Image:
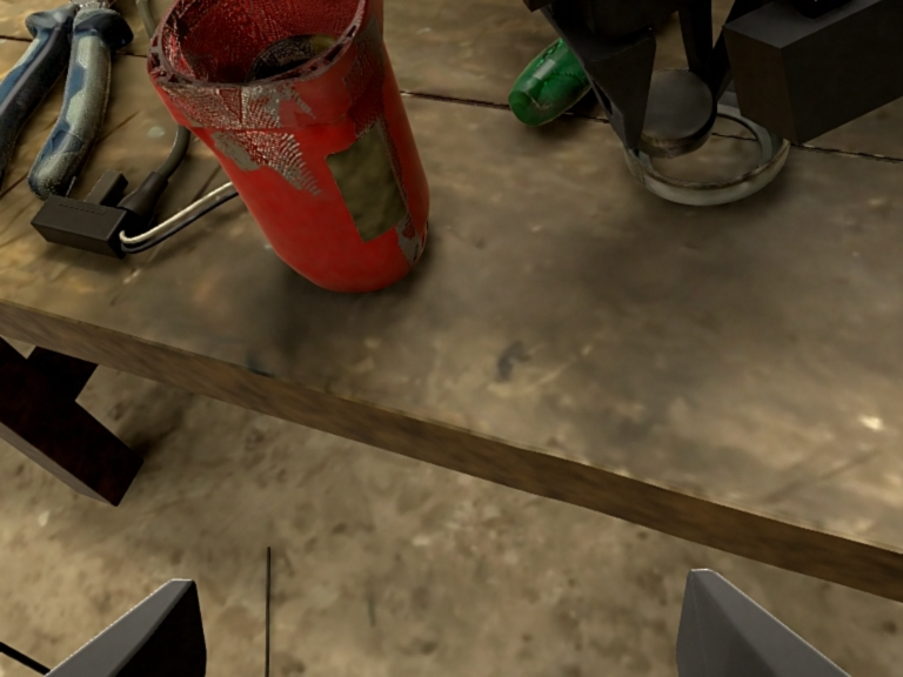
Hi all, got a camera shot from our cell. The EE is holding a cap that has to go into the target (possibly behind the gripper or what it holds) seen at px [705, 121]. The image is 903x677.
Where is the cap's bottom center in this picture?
(668, 121)
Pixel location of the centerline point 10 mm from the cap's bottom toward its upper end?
(670, 105)
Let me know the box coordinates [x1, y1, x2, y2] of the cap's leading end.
[624, 84, 714, 160]
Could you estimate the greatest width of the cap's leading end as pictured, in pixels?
90 px
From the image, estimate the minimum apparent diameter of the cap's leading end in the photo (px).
76 px
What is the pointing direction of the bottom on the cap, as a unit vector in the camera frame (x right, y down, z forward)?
[0.15, 0.33, 0.93]
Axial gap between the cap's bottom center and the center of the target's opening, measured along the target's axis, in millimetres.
12.8 mm
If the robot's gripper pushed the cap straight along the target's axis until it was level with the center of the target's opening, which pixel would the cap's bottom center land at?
(668, 146)
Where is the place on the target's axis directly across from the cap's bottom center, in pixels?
(707, 96)
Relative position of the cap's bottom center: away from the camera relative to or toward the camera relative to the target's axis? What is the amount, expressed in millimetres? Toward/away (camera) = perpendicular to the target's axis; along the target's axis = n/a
toward, 12.0 mm
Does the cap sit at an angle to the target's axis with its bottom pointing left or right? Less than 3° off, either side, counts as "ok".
left
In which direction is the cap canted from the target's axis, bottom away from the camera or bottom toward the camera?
away
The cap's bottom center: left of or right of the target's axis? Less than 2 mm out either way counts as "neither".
left
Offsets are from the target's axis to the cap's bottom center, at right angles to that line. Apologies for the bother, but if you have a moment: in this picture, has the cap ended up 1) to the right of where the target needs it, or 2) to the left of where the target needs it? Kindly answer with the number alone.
2
